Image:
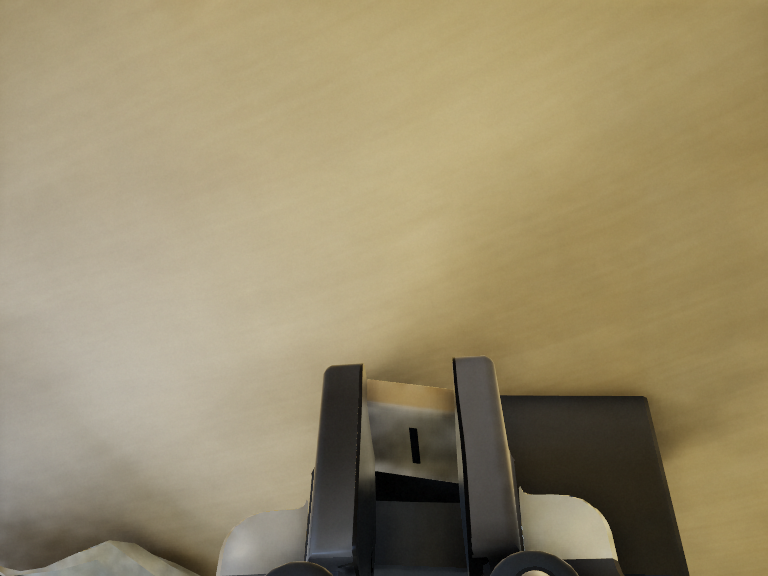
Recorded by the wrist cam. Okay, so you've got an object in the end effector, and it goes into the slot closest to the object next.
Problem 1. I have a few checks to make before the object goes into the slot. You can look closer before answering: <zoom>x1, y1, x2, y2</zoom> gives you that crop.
<zoom>320, 330, 510, 520</zoom>
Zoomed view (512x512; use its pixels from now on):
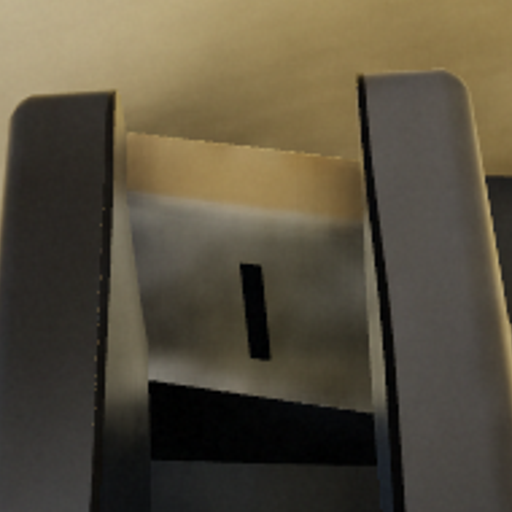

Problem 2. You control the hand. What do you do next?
Swing the object's rear end 3.9° farther from the camera, pivoting on its leading end. Turn it 8.2° counterclockwise, as seen from its rear end. Move the object 0.25 cm closer to the camera. Then guide it straight in.

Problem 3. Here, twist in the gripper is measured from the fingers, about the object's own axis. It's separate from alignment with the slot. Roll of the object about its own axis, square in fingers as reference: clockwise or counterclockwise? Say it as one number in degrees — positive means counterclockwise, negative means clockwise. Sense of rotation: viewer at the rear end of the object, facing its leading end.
-13.8

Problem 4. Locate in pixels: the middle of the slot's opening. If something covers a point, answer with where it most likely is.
(276, 415)

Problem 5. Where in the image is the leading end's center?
(274, 366)

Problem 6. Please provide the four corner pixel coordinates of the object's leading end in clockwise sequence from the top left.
(151, 313), (418, 350), (405, 423), (129, 382)

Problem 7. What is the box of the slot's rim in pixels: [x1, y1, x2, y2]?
[115, 365, 432, 467]

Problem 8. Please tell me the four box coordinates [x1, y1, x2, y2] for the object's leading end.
[129, 313, 418, 423]

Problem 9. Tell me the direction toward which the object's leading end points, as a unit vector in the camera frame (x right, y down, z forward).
[0.09, 0.77, 0.63]

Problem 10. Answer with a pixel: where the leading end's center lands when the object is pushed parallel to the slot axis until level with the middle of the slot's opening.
(276, 387)
